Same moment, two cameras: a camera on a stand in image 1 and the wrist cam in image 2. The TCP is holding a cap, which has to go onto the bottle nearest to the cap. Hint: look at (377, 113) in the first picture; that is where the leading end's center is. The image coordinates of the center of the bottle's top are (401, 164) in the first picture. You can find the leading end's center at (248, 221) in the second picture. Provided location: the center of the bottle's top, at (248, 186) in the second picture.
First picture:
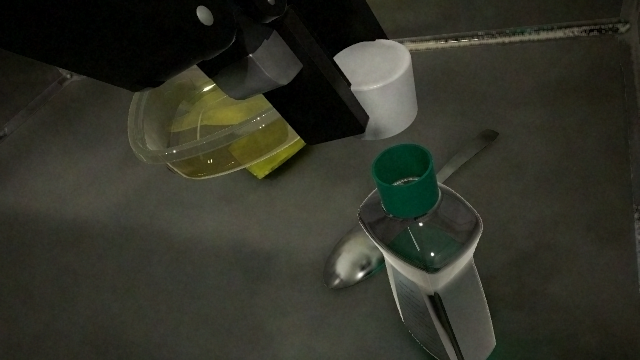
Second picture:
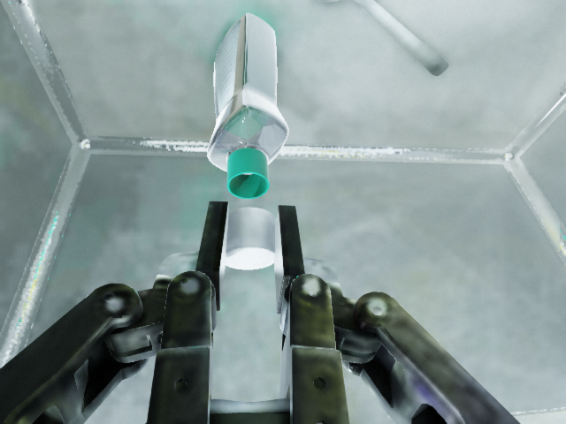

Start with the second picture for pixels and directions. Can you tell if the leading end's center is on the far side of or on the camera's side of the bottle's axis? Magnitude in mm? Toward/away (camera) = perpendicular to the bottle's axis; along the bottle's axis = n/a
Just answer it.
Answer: 2.9 mm to the camera's side
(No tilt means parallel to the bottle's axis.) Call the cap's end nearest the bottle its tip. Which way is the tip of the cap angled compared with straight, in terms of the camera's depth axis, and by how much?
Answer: Toward the camera, 4°
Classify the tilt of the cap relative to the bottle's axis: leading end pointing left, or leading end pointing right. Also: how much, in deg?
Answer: 1° right
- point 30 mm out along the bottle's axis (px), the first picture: (381, 90)
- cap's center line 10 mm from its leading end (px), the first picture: (372, 86)
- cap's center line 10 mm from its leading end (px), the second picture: (249, 241)
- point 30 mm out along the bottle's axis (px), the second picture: (250, 240)
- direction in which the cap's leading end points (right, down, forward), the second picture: [-0.06, -0.86, 0.51]
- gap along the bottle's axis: 22.0 mm
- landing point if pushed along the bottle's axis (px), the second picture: (247, 182)
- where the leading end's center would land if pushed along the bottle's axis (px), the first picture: (392, 165)
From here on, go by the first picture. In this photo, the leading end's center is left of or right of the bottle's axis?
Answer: left
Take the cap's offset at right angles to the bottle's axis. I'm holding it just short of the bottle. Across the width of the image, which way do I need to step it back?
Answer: To the right.
